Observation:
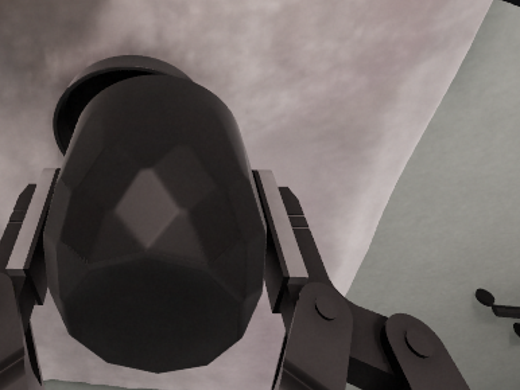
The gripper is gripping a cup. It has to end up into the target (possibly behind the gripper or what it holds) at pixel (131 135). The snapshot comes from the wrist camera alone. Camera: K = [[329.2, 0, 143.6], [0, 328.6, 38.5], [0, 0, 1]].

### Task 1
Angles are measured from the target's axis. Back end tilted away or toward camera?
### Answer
toward

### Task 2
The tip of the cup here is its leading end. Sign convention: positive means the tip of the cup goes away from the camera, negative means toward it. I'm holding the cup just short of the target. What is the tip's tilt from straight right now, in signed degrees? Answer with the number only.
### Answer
6

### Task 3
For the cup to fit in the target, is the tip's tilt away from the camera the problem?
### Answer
Yes

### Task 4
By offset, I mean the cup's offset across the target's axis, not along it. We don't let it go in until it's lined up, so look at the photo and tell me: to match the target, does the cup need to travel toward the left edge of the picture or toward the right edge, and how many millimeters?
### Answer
Toward the left edge, 12.4 mm

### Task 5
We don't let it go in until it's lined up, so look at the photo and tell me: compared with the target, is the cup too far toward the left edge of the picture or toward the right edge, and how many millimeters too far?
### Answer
Toward the right edge, 12.4 mm

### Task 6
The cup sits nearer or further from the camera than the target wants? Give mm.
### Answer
Nearer, 10.0 mm.
